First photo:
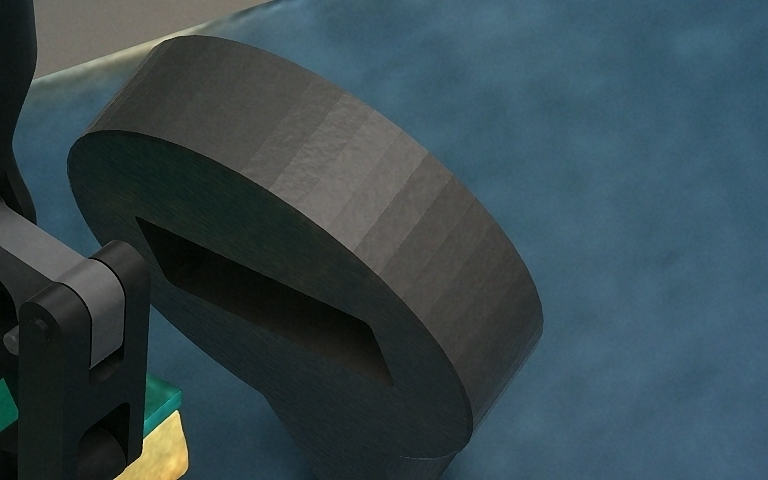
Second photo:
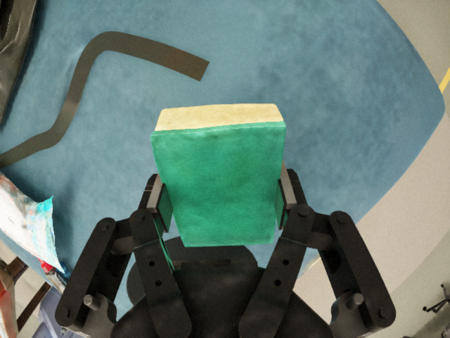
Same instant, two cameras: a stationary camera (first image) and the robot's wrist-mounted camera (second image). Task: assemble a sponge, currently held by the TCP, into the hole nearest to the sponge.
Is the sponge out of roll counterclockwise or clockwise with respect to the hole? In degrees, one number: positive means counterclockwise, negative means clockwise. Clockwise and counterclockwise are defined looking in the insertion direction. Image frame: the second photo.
-1
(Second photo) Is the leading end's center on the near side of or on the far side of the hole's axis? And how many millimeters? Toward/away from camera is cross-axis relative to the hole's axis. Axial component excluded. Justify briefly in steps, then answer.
The second photo: leading end at (227, 233), hole at (190, 271)
The first photo: leading end at (81, 372), hole at (264, 302)
Let g be the gap along the axis, d the offset away from the second photo's camera, and s the offset to the right in the second photo
s ≈ 35.2 mm
In the second photo it looks 22.4 mm out along the axis: 0.73 g + 0.68 d - 0.08 s = 22.4
In the first photo it looks -24.1 mm across the axis (right is positive): 0.68 d - 0.73 s = -24.1
Solving: g = 32.4 mm, d = 2.3 mm
=> 2.3 mm to the far side
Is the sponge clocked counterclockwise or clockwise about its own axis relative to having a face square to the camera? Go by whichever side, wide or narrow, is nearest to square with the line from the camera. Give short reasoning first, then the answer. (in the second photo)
Across its leading end, its midline runs from (185, 234) to (270, 230)
Square to the camera, that would run from (185, 236) to (269, 227)
So it's rolled about 4° clockwise
=> clockwise
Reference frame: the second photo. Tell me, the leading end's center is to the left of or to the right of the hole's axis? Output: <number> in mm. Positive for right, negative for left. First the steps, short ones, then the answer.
Leading end at (227, 233), hole at (190, 271)
Gap along the axis ≈ 32.3 mm
Pushed straight in, it lands at (230, 262)
Its miss has a component of 41.3 px right
Scale that way ≈ 1.17 px/mm
Offset = 41.3 / 1.17 = 35.3 mm
=> 35.3
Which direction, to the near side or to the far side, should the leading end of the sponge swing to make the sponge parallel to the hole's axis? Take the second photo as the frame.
near side
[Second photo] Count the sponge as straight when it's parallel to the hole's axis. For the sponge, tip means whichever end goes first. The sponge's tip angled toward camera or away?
away
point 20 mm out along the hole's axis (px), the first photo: (214, 367)
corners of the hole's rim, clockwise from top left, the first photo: (133, 214), (370, 323), (398, 391), (167, 282)
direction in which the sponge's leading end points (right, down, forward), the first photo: [0.62, -0.48, 0.62]
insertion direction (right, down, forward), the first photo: [0.56, -0.74, 0.38]
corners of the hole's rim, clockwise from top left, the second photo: (156, 260), (231, 258), (231, 281), (148, 282)
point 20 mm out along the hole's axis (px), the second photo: (186, 253)
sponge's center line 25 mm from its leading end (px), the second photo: (225, 213)
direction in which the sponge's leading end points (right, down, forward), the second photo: [0.07, 0.76, 0.64]
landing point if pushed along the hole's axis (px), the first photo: (162, 270)
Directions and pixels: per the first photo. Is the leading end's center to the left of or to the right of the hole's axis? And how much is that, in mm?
23.6 mm left
